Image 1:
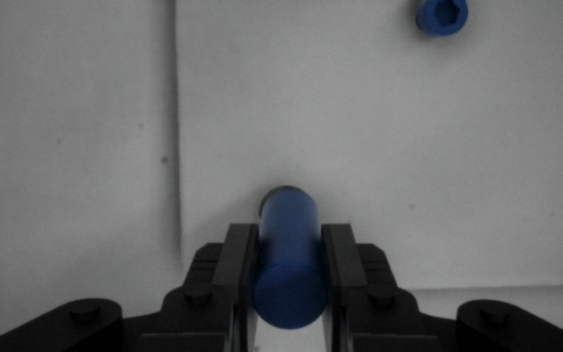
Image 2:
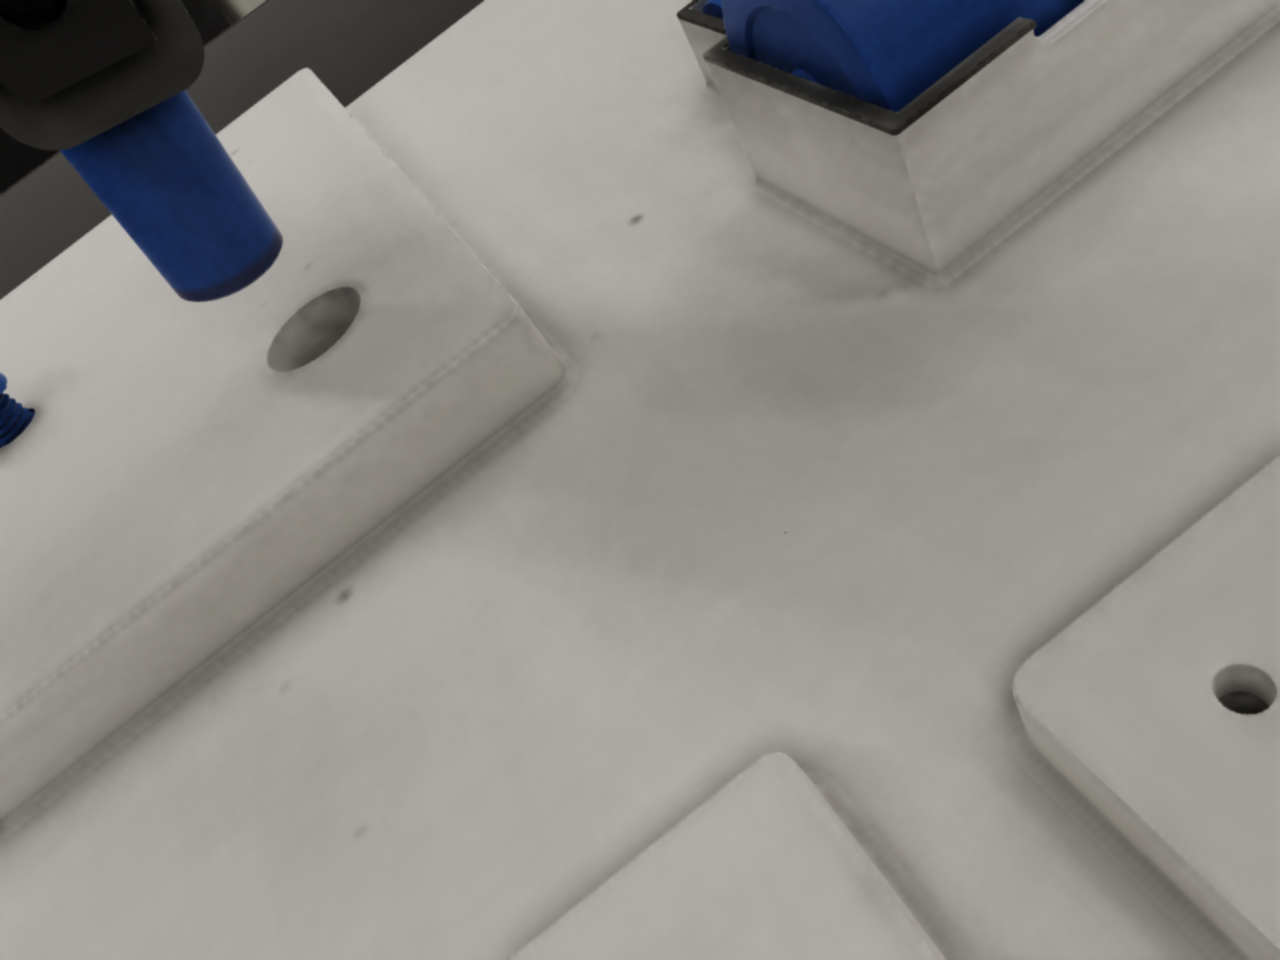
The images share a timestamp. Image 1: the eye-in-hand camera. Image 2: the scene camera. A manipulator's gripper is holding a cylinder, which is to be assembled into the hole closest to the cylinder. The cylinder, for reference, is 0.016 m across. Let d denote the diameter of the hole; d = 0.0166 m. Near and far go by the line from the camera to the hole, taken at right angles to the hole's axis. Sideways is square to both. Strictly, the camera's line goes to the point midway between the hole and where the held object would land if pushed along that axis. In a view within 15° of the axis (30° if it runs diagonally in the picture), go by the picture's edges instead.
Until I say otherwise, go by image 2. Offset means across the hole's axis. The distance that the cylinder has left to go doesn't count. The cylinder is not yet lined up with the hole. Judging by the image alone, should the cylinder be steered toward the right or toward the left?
Toward the right

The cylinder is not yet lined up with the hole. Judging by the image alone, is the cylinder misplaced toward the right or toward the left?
Toward the left

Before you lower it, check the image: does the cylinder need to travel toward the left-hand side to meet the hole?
No

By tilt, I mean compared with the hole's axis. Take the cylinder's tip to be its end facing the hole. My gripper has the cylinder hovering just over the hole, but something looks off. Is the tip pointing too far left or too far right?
Too far left.

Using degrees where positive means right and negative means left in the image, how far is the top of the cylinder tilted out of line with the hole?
8°

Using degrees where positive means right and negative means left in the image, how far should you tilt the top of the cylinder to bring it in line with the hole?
-8°

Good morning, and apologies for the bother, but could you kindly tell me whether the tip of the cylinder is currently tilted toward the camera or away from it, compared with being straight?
Away
